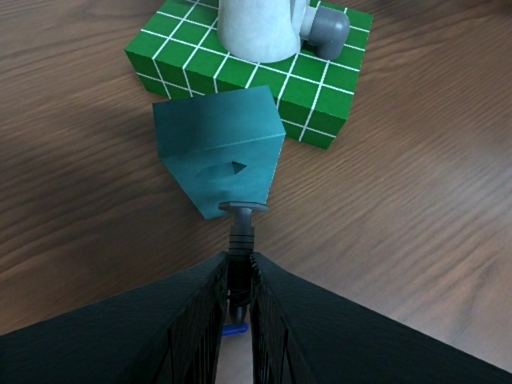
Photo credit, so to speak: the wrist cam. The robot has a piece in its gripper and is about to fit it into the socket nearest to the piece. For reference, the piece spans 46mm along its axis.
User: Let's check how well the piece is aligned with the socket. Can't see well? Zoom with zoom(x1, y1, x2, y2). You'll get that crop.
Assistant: zoom(150, 104, 430, 384)
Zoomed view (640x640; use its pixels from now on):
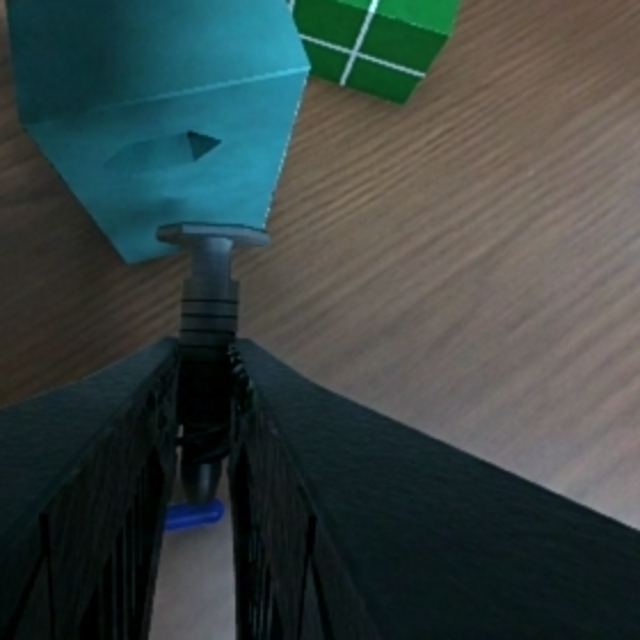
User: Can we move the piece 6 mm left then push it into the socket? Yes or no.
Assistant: No. Swing the piece's tail end 16.4° right and 5.1° closer to the camera, pivoting on its leading end. Then make that move, and push it straight in.
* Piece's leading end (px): (213, 228)
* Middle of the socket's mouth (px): (162, 153)
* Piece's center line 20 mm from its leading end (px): (208, 337)
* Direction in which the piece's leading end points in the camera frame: [0.03, -0.96, 0.27]
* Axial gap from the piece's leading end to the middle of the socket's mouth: 18 mm
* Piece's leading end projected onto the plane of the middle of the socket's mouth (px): (193, 148)
